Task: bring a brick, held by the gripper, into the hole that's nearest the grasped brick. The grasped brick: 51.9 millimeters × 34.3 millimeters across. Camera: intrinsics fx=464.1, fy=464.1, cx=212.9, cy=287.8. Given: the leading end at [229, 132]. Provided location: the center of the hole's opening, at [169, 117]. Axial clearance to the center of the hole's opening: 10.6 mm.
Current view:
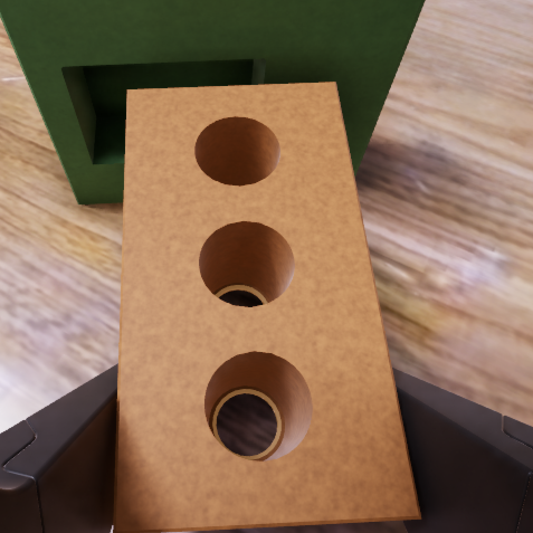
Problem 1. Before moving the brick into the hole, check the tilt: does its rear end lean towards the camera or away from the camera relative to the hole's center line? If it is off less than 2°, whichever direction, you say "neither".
Away
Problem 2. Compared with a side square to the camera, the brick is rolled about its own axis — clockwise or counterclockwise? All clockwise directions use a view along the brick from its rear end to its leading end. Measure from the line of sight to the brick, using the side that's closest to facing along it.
Clockwise
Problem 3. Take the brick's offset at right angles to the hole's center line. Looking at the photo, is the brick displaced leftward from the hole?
No
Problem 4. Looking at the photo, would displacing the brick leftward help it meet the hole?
Yes
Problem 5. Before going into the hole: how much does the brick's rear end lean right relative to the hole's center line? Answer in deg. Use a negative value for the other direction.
-0.9
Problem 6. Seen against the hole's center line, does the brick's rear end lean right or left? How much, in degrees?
0.9° left
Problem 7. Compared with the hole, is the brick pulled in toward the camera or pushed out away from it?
Pulled in
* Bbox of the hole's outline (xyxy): [60, 58, 266, 164]
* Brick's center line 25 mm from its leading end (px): [235, 208]
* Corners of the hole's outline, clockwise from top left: [60, 66], [266, 58], [255, 157], [92, 164]
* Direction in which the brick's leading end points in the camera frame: [-0.05, -0.92, 0.38]
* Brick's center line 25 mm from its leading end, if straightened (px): [237, 203]
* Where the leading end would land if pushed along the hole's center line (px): [227, 105]
